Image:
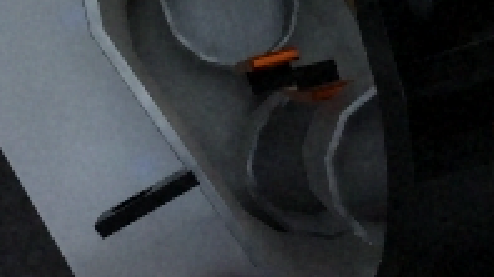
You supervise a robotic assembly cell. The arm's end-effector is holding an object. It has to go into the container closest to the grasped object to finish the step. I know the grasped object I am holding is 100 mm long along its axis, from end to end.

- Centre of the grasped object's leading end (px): [381, 153]
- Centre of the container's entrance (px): [329, 163]
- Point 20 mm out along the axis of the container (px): [340, 169]
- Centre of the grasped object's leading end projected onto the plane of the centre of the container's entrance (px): [342, 140]

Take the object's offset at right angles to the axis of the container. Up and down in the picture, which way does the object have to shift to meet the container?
Down

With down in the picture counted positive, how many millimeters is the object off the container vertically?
-8.6 mm

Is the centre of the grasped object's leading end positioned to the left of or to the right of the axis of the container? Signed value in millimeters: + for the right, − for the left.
5.2

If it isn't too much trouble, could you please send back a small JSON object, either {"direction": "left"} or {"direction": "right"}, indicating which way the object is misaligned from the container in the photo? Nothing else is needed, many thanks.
{"direction": "right"}

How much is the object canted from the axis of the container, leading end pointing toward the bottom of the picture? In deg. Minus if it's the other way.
0.7
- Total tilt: 0.9°
